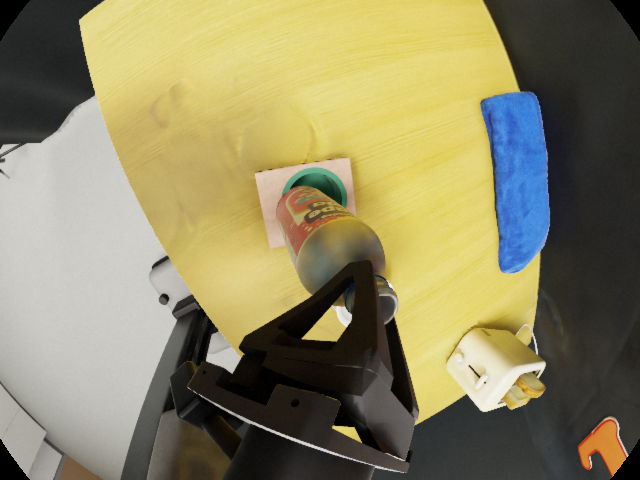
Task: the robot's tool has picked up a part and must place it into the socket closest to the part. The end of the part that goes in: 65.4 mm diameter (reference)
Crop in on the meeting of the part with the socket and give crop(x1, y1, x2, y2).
crop(220, 140, 370, 290)
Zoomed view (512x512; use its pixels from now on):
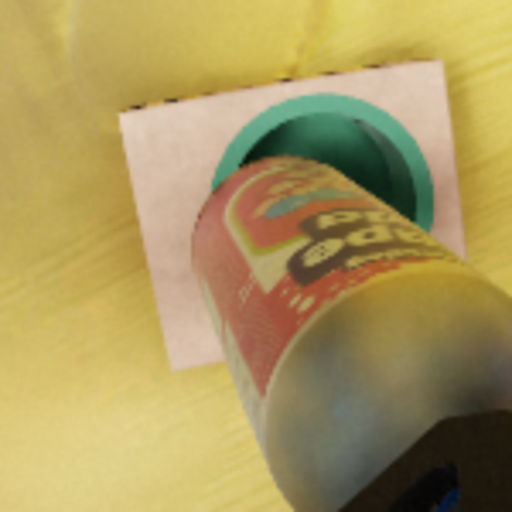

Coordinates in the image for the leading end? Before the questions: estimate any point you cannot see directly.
(283,247)

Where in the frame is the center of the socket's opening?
(324,208)

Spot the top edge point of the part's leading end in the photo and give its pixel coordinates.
(283,155)

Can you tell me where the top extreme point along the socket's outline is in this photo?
(323,112)

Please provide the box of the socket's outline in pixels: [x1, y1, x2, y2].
[228, 113, 415, 300]

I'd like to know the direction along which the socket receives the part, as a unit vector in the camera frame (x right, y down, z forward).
[-0.20, -0.30, 0.93]

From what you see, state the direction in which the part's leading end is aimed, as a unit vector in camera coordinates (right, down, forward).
[-0.27, -0.37, 0.89]

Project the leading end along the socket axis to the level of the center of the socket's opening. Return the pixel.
(281,243)

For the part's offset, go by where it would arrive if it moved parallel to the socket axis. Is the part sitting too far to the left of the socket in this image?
Yes

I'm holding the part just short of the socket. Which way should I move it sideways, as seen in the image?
Right.

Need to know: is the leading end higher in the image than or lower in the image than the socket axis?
Lower

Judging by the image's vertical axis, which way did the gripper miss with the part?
Down

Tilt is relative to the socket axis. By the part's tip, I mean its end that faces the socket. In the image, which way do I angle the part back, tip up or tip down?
Tip down

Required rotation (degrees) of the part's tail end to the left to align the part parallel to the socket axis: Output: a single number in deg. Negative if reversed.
+4

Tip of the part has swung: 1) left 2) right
1
